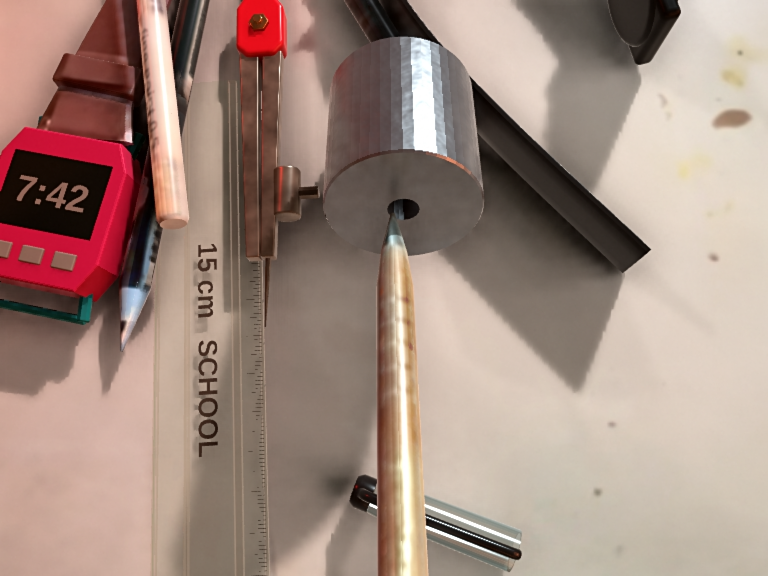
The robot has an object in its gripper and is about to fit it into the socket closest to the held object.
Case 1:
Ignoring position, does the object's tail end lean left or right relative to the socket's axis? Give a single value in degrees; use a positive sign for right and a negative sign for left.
1
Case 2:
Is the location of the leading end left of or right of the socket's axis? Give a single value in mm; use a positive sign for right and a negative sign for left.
-2.4
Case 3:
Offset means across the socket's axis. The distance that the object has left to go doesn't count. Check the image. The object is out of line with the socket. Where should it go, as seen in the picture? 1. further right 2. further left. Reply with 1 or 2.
1
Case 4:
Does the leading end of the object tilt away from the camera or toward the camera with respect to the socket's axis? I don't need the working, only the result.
Away
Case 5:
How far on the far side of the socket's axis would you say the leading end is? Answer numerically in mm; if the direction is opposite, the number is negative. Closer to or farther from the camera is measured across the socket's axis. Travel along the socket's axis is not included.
-0.7
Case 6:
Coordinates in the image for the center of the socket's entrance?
[403, 209]
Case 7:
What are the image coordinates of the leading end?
[392, 214]
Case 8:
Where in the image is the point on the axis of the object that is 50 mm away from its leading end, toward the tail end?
[397, 410]
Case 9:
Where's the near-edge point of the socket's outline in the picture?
[403, 198]
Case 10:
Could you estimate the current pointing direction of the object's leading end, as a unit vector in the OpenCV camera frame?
[-0.01, -0.75, 0.66]
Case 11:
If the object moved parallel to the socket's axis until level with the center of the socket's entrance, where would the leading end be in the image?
[392, 207]
